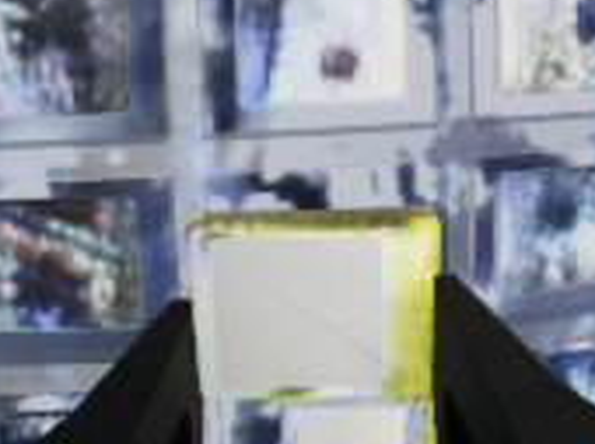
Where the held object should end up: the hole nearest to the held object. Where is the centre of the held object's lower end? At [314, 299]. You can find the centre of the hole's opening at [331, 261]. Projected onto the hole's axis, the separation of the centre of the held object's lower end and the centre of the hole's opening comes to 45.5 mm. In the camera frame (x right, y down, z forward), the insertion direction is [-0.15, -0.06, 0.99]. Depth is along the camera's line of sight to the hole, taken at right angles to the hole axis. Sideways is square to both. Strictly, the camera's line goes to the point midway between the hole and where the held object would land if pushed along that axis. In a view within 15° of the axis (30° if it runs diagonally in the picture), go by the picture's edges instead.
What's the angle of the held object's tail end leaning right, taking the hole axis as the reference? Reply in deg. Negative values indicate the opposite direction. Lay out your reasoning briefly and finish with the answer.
Leading end at [314, 299]
10 mm back along its center line: [314, 332]
If it were straight, that would be at [327, 325]
The difference has a component of 15.3 px left
At about 8.1 px/mm, that's 15.3 / 8.1 = 1.9 mm
Its tail end leans asin(1.9 / 10) = 11° that way, so its leading end points right
Final answer: -11
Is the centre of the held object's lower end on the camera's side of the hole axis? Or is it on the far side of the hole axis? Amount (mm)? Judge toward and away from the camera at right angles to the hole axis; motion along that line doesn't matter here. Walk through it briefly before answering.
Leading end at [314, 299], hole at [331, 261]
Gap along the axis ≈ 45.5 mm
Pushed straight in, it lands at [272, 217]
Its miss has a component of 67.1 px towards the camera
Scale that way ≈ 5.04 px/mm
Offset = 67.1 / 5.04 = 13.3 mm
Final answer: camera's side, 13.3 mm
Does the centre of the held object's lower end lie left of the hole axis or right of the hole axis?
left
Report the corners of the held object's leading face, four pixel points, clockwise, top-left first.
[187, 209], [435, 203], [431, 378], [200, 383]
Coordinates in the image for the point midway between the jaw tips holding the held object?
[314, 321]
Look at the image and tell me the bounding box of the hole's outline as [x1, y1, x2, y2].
[203, 159, 448, 358]
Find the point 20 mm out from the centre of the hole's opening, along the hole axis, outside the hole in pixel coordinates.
[353, 295]
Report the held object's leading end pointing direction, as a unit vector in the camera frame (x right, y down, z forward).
[0.02, -0.14, 0.99]
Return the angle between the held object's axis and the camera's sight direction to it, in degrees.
25°
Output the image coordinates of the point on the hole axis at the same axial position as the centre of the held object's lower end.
[392, 353]
